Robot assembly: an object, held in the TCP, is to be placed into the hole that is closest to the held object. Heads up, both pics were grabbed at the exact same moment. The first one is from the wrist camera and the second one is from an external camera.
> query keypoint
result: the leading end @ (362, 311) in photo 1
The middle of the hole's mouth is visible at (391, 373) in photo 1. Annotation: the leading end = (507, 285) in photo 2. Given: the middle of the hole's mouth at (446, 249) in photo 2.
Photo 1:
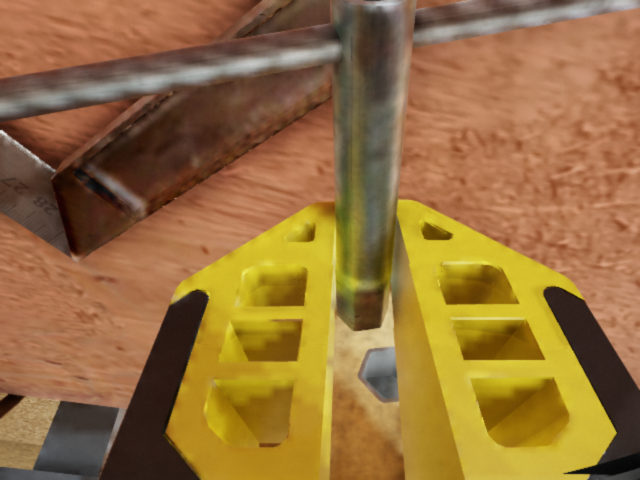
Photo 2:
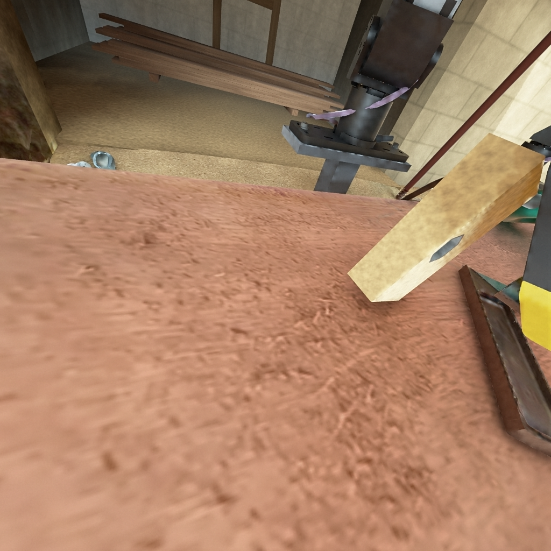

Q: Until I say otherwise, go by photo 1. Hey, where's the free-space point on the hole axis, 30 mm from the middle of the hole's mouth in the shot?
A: (410, 303)
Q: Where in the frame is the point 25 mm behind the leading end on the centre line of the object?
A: (364, 237)
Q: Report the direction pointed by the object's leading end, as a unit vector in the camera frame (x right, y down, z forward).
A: [0.04, 0.69, 0.72]
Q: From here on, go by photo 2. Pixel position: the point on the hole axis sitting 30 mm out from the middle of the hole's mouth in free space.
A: (507, 298)
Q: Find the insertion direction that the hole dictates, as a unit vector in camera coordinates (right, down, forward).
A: [-0.43, -0.73, 0.53]
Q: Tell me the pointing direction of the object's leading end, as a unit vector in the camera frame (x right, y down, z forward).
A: [-0.51, -0.70, 0.51]
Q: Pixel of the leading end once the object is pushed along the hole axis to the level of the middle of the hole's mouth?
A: (456, 246)
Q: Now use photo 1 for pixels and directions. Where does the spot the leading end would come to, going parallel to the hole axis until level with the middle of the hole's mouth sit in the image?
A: (352, 370)
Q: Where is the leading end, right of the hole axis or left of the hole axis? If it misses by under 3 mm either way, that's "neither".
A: Left
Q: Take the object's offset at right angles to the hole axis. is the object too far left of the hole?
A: yes
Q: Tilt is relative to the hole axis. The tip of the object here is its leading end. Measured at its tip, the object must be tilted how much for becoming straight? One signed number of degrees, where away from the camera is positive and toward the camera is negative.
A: -2°
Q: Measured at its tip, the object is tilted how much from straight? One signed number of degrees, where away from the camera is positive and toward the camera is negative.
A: +2°
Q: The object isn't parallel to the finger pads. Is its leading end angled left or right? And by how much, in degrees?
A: 0°
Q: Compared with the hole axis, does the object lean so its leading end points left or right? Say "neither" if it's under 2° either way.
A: Right
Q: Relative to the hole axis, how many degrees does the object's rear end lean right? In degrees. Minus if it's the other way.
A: -4
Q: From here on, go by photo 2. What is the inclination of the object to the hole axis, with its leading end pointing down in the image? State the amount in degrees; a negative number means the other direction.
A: 3
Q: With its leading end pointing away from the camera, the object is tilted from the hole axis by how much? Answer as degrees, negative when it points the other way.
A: -4
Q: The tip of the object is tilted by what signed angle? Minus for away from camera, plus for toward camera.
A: +4°
